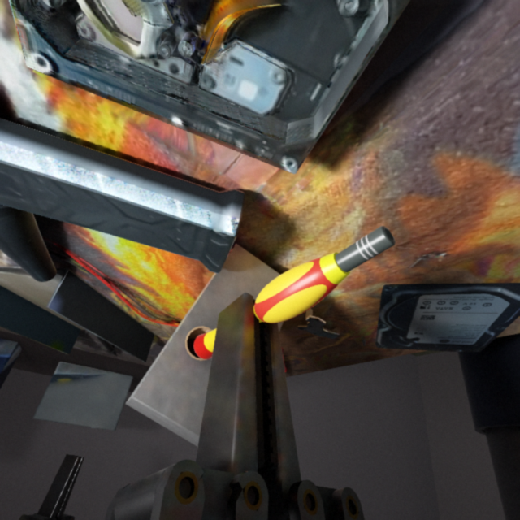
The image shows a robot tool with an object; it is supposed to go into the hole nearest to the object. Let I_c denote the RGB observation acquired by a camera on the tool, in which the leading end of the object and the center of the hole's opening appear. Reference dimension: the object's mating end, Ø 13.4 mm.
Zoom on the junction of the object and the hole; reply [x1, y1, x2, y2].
[150, 290, 250, 390]
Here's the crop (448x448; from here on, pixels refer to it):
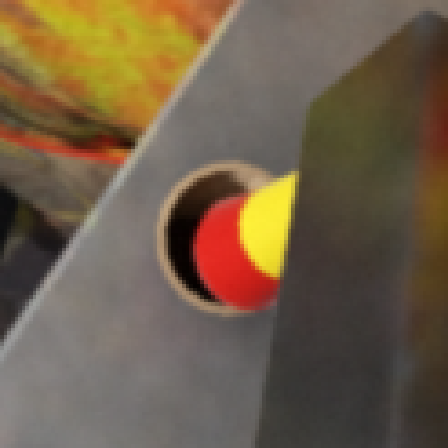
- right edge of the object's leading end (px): (285, 268)
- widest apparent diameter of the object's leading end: 112 px
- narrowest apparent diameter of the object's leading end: 92 px
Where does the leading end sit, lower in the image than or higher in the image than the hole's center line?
lower
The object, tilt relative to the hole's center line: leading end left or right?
left
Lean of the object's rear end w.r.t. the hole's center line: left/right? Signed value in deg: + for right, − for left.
16
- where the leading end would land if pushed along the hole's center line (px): (228, 265)
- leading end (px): (238, 257)
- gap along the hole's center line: 4.5 mm
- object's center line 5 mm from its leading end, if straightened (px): (250, 248)
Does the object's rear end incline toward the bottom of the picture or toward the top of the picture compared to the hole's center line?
up
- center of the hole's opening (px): (232, 236)
